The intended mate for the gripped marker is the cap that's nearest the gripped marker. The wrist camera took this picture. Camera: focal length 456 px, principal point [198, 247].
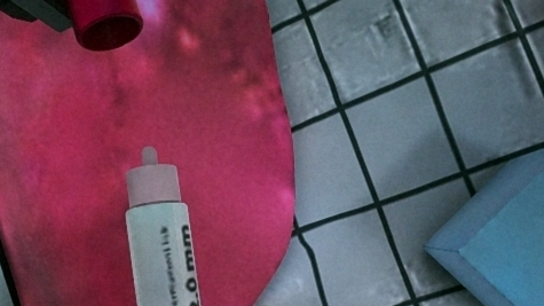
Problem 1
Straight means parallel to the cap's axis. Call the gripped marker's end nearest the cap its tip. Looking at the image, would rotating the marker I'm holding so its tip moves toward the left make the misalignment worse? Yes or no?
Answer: No

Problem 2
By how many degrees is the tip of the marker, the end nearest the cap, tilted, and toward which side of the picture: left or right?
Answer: 10° to the right

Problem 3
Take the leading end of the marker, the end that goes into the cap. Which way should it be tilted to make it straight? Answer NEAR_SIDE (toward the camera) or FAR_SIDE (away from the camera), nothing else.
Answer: NEAR_SIDE

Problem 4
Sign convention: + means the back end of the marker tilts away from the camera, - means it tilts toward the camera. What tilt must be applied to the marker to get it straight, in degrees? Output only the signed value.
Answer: +2

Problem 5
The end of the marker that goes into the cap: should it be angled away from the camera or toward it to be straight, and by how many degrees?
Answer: Toward the camera, 2°

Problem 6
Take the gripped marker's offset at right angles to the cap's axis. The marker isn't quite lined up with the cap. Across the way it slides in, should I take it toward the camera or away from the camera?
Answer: toward

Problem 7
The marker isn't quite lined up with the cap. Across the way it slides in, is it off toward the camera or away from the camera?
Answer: away
